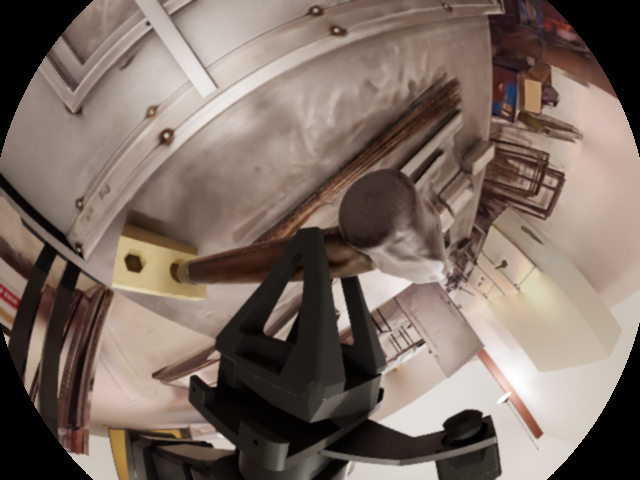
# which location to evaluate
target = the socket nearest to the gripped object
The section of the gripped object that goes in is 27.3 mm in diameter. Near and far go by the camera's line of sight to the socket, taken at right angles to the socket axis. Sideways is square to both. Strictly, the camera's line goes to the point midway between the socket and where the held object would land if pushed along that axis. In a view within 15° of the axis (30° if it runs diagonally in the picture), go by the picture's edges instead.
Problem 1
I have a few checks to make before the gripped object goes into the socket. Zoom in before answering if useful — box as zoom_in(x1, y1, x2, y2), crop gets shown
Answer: zoom_in(150, 220, 250, 320)
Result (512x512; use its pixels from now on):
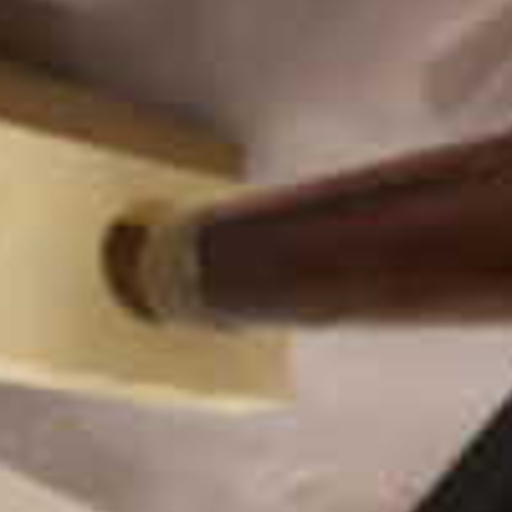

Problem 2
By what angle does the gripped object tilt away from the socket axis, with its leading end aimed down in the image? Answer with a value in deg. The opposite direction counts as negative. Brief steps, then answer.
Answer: Leading end at x=188, y=272
50 mm back along its center line: x=283, y=260
If it were straight, that would be at x=276, y=228
The difference has a component of 31.4 px down in the image
At about 5.13 px/mm, that's 31.4 / 5.13 = 6.1 mm
Its rear end leans asin(6.1 / 50) = 7° that way, so its leading end points up in the image
Final answer: -7

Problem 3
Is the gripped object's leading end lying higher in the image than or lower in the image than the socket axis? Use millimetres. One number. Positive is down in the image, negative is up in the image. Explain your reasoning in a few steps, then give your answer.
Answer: Leading end at x=188, y=272, socket at x=158, y=260
Gap along the axis ≈ 18.6 mm
Pushed straight in, it lands at x=162, y=285
Its miss has a component of 24.3 px down in the image
Scale that way ≈ 4.14 px/mm
Offset = 24.3 / 4.14 = 5.9 mm
Final answer: 5.9
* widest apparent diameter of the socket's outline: 126 px
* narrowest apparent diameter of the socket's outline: 109 px
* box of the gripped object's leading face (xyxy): [136, 215, 237, 330]
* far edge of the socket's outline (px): x=206, y=235
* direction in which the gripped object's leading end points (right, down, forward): [-0.83, 0.16, 0.54]
